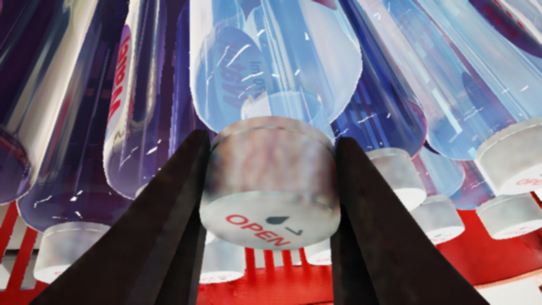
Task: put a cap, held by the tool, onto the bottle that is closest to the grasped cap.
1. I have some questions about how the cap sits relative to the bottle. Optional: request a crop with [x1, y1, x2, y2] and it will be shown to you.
[110, 35, 380, 305]
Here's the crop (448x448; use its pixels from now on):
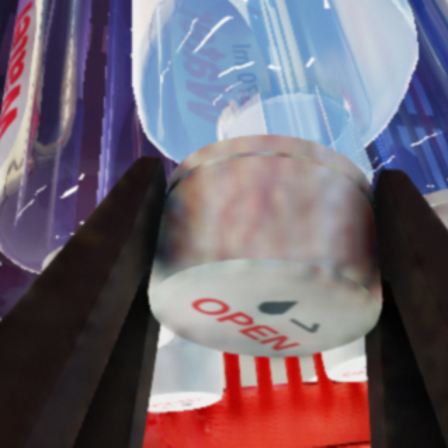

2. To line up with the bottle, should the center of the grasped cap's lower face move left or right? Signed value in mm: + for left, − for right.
-5.4

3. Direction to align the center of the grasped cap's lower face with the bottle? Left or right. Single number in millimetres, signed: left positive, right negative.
-5.4

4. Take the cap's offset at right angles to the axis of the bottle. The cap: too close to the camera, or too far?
Too close

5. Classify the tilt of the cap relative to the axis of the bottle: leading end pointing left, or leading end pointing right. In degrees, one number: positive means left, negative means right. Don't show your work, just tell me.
-10

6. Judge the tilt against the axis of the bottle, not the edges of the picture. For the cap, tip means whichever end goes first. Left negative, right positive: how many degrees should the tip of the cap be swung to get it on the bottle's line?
-10°

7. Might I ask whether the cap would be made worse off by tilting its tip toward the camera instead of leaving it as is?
No

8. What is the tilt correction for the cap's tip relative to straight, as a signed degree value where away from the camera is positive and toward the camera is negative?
-3°
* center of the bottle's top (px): (301, 200)
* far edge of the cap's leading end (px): (281, 255)
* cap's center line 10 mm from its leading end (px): (266, 258)
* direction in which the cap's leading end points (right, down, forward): [0.04, -0.80, 0.60]
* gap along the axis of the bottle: 5.5 mm
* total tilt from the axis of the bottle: 11°
